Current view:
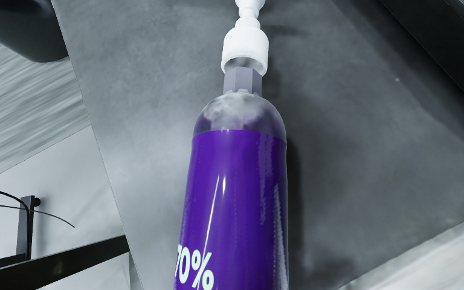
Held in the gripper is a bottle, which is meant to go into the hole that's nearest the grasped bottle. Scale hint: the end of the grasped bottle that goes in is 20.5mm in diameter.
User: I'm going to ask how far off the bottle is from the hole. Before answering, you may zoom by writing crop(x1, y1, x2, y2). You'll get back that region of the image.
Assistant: crop(130, 40, 340, 250)
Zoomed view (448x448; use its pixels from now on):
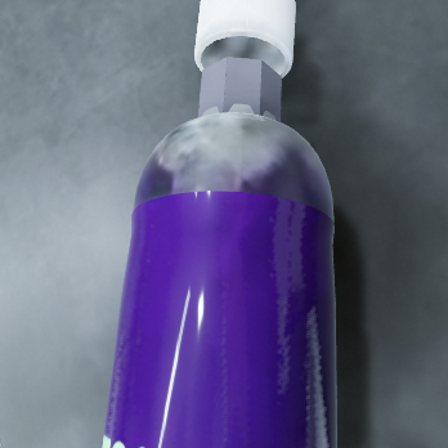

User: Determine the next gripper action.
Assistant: Tilt the bottle's rear end 4° away from the camera, pivoting on its leading end. Shift the bottle 2.8 mm away from the camera. Then push it straight in.
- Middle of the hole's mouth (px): (242, 63)
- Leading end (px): (240, 82)
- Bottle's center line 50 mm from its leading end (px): (230, 268)
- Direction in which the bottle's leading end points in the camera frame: [0.06, -0.95, 0.30]
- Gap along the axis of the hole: 7.8 mm
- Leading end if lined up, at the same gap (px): (240, 88)
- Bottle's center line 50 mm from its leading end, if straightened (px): (224, 270)
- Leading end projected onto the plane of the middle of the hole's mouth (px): (242, 56)
